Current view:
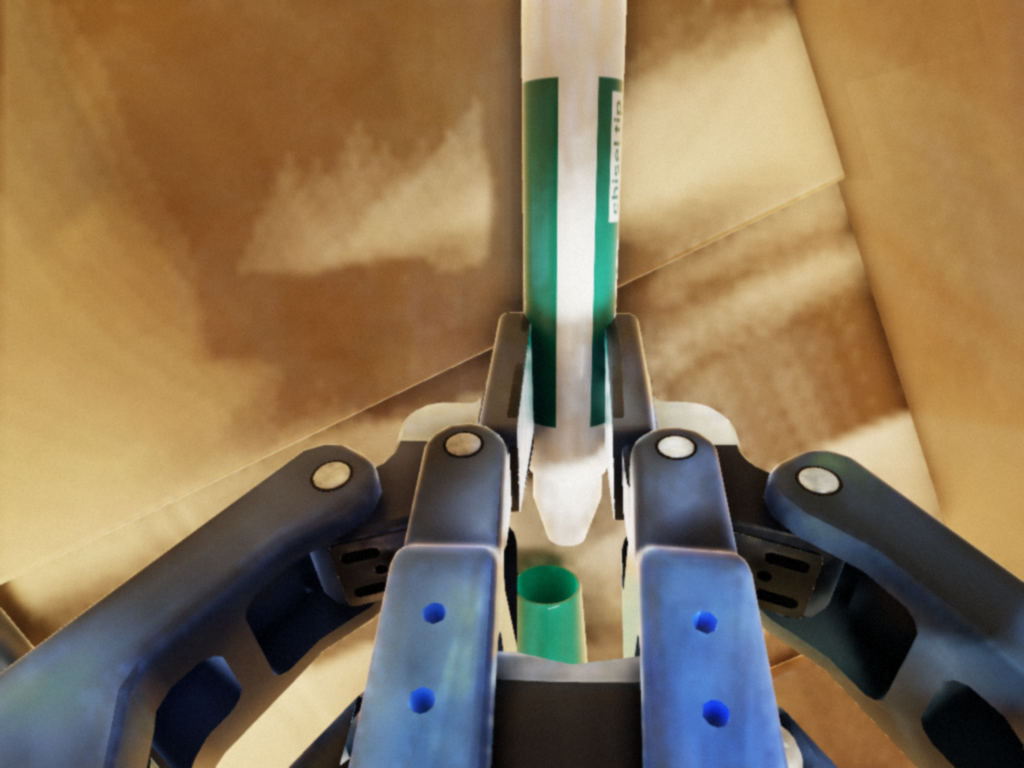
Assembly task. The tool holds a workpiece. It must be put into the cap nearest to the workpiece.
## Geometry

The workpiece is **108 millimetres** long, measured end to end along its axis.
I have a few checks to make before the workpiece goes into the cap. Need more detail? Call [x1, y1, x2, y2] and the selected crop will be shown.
[340, 310, 770, 740]
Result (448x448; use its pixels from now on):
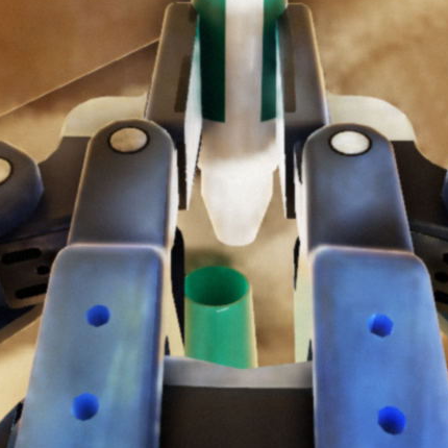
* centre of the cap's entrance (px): [215, 285]
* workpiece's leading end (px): [236, 235]
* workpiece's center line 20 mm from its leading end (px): [237, 146]
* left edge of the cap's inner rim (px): [183, 285]
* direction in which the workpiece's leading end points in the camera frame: [0.01, 0.96, 0.29]
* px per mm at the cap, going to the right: 4.4
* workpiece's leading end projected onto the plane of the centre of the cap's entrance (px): [236, 308]
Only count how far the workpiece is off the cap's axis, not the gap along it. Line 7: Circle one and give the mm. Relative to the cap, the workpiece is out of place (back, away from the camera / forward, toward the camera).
Forward, toward the camera, 7.9 mm
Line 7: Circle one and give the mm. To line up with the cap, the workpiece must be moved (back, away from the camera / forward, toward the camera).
Back, away from the camera, 7.9 mm
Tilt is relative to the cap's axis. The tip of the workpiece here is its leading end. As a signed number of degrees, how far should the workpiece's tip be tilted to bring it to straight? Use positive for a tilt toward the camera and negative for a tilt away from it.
-2°
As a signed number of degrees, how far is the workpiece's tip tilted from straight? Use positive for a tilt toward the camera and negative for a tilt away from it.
+2°
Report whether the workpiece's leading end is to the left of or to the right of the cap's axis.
right
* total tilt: 3°
